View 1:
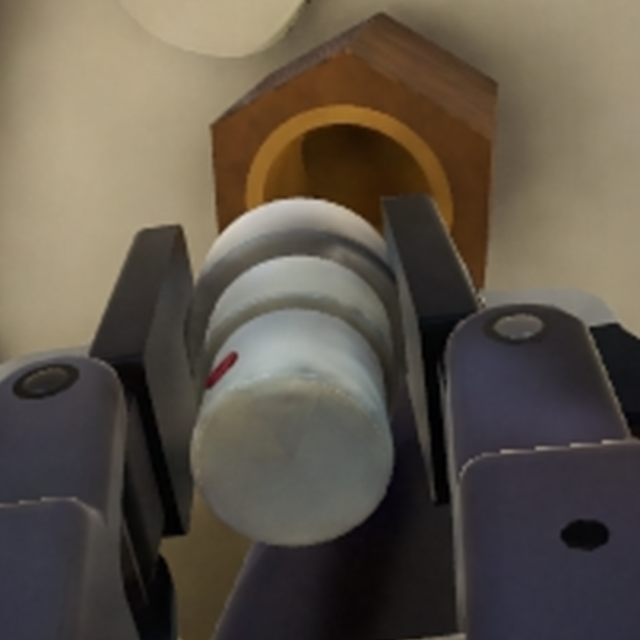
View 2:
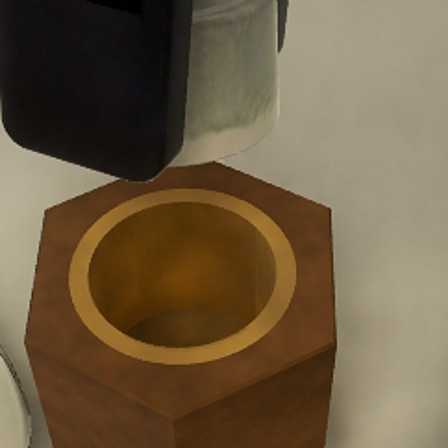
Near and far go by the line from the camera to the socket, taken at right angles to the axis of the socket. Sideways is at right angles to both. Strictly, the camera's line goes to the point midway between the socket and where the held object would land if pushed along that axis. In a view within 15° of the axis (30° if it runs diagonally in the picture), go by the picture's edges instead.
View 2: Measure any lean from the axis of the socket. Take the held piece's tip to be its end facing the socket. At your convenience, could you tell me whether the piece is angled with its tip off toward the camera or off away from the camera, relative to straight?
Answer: Toward
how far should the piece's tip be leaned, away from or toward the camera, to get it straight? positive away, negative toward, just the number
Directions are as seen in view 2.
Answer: +16.6°
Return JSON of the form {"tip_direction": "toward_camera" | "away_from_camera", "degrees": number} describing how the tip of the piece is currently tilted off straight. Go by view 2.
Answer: {"tip_direction": "toward_camera", "degrees": 16.6}
